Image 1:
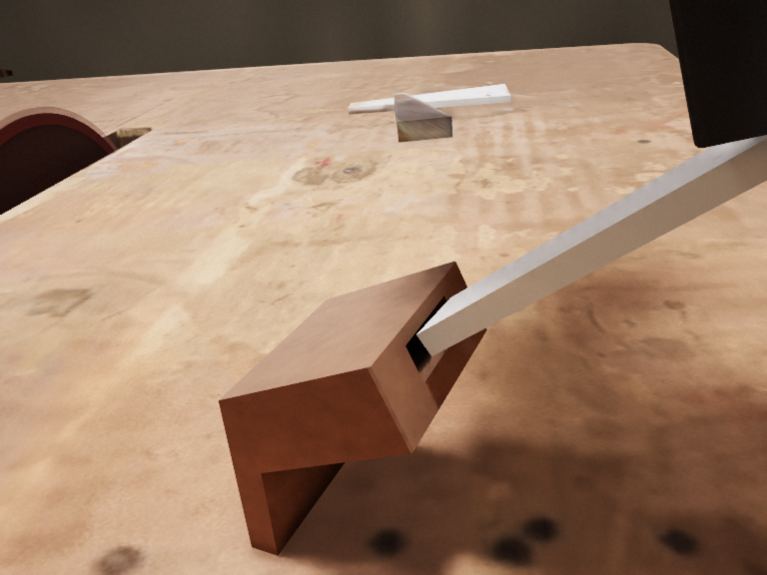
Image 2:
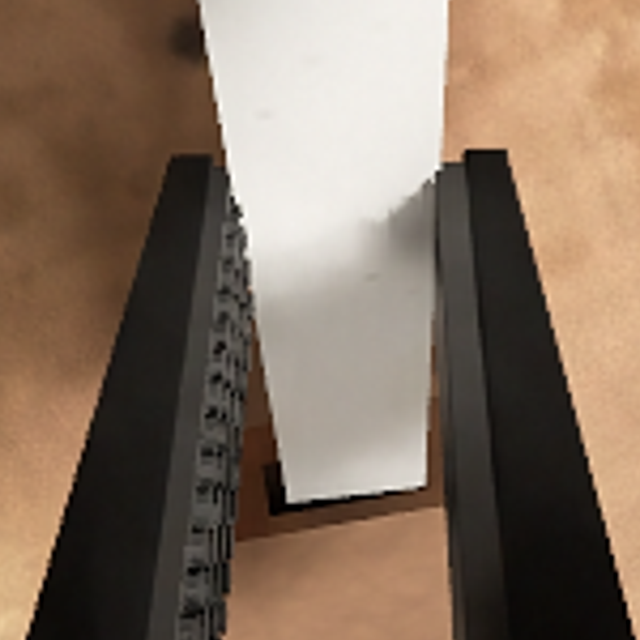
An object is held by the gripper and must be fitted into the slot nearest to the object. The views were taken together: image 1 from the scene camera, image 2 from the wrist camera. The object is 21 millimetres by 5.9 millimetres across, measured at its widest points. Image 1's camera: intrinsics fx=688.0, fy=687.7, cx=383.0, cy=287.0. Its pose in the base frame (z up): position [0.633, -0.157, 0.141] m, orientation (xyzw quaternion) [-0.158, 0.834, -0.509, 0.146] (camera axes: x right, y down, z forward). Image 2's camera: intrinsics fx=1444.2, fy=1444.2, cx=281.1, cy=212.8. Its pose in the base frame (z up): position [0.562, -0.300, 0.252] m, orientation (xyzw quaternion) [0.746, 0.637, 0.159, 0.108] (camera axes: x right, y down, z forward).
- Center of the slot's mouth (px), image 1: x=434, y=337
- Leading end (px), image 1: x=441, y=325
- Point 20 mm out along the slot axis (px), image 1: x=511, y=319
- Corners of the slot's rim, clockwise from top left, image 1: x=444, y=295, x=460, y=329, x=424, y=383, x=405, y=345
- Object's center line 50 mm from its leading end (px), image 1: x=636, y=217
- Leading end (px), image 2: x=353, y=476
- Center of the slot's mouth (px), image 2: x=344, y=476
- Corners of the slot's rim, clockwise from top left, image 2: x=261, y=464, x=415, y=437, x=429, y=488, x=270, y=516
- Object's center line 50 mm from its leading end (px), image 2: x=344, y=328
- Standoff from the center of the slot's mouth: 3.9 mm
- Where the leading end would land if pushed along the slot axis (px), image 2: x=355, y=490
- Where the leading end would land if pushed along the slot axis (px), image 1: x=427, y=328

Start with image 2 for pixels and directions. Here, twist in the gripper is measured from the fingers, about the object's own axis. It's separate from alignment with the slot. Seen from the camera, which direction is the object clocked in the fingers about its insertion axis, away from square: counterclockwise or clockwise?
counterclockwise

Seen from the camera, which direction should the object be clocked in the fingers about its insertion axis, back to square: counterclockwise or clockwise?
clockwise

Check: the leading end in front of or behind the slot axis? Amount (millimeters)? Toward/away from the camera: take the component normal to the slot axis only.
In front, 2.8 mm

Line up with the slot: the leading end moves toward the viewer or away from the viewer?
Away

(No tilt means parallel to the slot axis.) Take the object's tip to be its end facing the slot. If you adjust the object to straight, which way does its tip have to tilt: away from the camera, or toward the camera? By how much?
Toward the camera, 13 degrees

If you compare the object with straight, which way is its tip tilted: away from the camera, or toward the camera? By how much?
Away from the camera, 13 degrees

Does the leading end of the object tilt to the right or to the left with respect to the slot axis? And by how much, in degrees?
0°

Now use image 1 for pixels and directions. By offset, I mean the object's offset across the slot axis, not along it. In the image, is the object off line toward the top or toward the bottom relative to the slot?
Toward the top

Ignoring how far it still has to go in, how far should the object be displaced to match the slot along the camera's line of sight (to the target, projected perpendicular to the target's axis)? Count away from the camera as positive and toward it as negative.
+2.3 mm

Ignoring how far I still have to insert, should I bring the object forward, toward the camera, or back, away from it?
I should bring it back.
